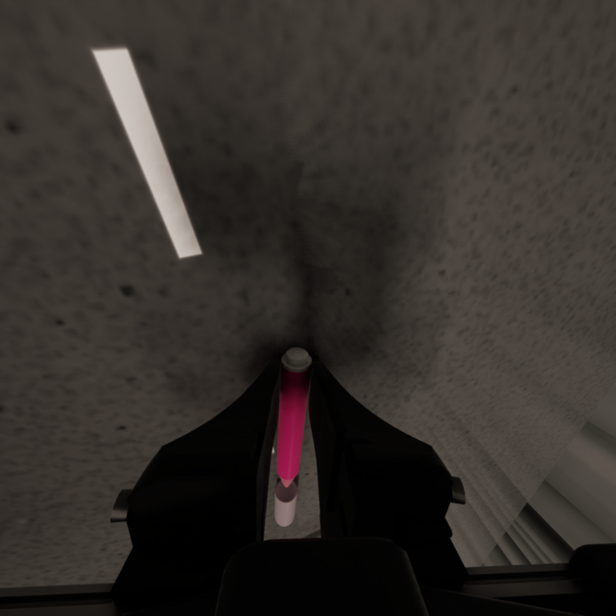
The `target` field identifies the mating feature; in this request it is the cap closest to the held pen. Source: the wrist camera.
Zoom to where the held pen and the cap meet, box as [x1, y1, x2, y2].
[220, 440, 320, 540]
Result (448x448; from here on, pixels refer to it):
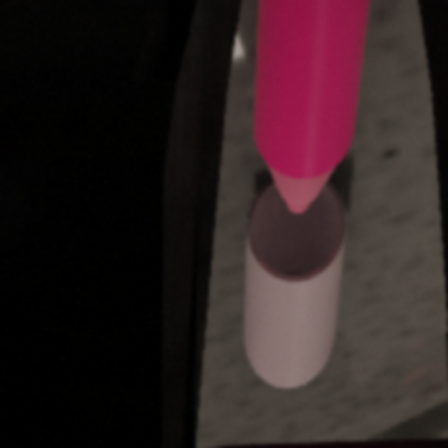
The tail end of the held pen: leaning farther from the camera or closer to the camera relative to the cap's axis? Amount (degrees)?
0.1 deg closer
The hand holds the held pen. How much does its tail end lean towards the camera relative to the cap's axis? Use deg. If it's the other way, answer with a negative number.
0.1
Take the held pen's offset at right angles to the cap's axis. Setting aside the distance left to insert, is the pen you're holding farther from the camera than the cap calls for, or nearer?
Farther
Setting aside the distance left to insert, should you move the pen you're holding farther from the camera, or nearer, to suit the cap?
Nearer
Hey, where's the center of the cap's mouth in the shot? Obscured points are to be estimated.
(296, 222)
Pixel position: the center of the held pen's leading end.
(298, 204)
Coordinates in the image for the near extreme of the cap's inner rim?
(293, 276)
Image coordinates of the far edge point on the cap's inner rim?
(300, 173)
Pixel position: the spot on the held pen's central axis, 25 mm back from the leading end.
(305, 114)
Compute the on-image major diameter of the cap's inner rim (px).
103
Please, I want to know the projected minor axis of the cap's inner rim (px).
88
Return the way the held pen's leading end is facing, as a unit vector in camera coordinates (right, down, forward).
[-0.09, 0.89, 0.44]
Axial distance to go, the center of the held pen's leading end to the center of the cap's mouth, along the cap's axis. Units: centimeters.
0.13 cm
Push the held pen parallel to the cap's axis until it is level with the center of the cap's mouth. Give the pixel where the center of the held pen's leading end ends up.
(297, 208)
